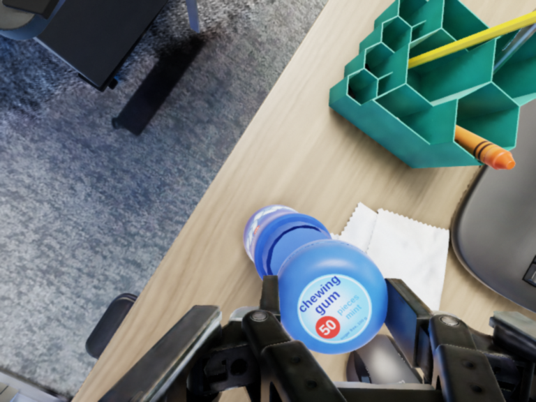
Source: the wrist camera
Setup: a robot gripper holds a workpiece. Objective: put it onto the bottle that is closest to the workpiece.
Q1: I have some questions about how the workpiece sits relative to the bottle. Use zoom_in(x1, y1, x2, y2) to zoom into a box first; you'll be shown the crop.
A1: zoom_in(230, 210, 410, 390)
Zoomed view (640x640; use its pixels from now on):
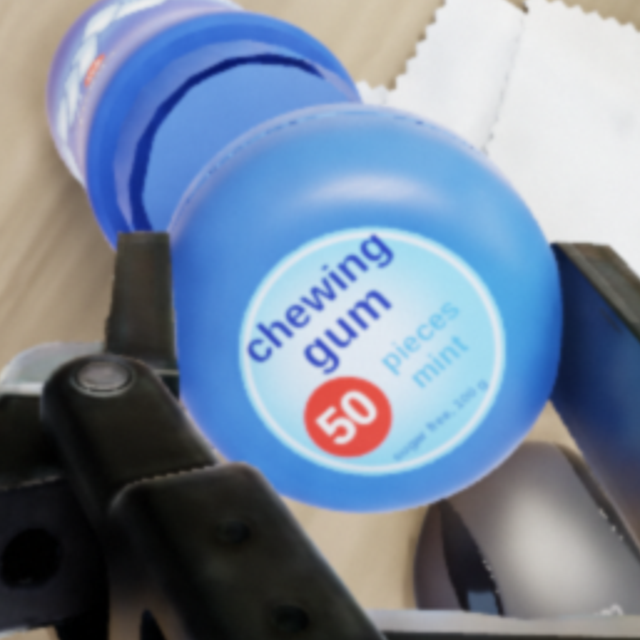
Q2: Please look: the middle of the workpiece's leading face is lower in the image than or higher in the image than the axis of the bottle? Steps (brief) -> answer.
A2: Leading end at (347, 284), bottle at (262, 183)
Gap along the axis ≈ 39.4 mm
Pushed straight on, it lands at (269, 209)
Its miss has a component of 26.2 px toward the bottom of the picture
Scale that way ≈ 5.57 px/mm
Offset = 26.2 / 5.57 = 4.7 mm
Answer: lower
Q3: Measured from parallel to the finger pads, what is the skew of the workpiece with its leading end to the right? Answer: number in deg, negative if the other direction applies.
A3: 1
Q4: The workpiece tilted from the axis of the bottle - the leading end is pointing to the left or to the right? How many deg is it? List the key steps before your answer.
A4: Leading end at (347, 284)
20 mm back along its center line: (368, 351)
If it were straight, that would be at (402, 338)
The difference has a component of 31.8 px to the left
At about 7.54 px/mm, that's 31.8 / 7.54 = 4.2 mm
Its back end leans asin(4.2 / 20) = 12° that way, so its leading end points to the right
Answer: 12 degrees right
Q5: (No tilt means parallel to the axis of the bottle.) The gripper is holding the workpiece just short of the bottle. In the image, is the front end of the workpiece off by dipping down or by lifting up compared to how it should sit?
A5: up
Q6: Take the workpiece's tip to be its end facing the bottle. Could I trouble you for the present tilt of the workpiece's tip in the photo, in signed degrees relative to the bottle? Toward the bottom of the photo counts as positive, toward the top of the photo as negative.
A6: -5°
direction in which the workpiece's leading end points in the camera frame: [0.04, -0.16, 0.99]
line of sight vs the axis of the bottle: 22 degrees
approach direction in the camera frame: [-0.17, -0.07, 0.98]
